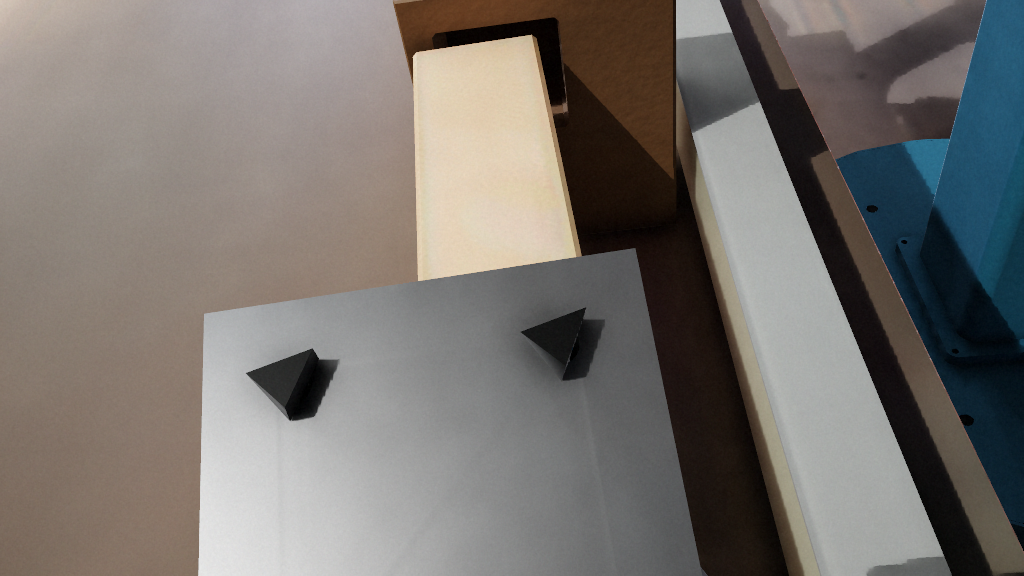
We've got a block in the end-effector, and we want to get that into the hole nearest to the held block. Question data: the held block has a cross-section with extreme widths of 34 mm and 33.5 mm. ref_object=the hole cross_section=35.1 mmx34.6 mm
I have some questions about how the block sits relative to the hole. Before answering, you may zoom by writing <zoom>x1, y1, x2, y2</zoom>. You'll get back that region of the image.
<zoom>310, 0, 740, 430</zoom>
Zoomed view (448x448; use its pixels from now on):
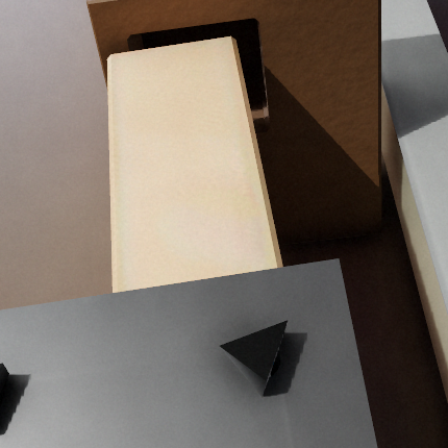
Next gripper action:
Swing the block's back end 3 deg to the left, pivoting on its leading end. Shift the block 6 mm to the right and 2 mm toward the viewer. Then slide it straight in.
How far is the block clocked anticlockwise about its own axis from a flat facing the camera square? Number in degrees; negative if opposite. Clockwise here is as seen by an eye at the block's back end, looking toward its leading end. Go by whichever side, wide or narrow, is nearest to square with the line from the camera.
2
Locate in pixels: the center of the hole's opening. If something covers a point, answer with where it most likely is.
(201, 85)
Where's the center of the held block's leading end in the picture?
(179, 99)
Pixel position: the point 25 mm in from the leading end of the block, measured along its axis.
(186, 155)
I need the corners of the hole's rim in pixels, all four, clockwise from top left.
(126, 35), (259, 17), (270, 131), (149, 146)
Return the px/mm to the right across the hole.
3.7
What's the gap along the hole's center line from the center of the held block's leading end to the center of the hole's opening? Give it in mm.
3 mm
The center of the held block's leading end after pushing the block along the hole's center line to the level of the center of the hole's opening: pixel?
(179, 93)
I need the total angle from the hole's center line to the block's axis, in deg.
4 deg
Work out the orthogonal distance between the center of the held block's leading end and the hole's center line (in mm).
6 mm
